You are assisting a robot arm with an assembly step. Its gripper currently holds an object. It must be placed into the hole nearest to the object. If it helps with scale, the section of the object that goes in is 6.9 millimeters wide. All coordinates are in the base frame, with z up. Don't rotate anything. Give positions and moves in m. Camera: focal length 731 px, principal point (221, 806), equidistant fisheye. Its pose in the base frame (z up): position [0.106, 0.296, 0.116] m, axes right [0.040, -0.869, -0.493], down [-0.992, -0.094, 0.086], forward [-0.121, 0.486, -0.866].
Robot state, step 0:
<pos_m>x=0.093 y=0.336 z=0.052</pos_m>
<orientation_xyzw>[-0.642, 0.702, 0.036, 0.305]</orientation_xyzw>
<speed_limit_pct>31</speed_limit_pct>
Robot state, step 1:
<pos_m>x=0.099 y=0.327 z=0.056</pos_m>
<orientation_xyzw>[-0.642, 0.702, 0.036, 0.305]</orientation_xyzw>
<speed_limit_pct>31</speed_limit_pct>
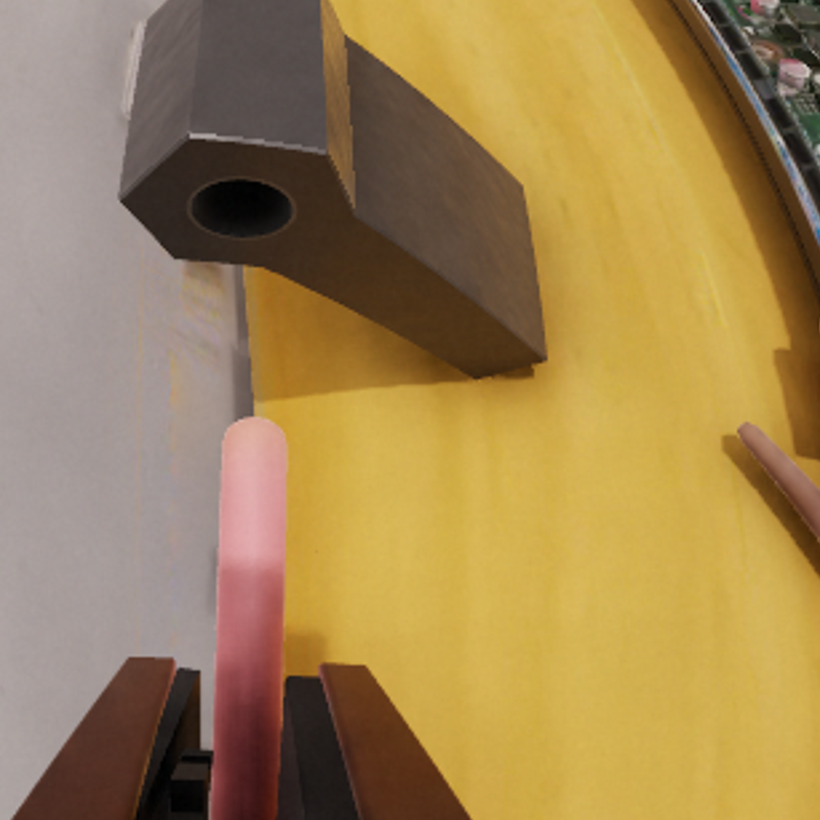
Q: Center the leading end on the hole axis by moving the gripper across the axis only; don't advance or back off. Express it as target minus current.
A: x=0.000 y=0.000 z=0.004

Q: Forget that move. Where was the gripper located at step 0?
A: x=0.093 y=0.336 z=0.052
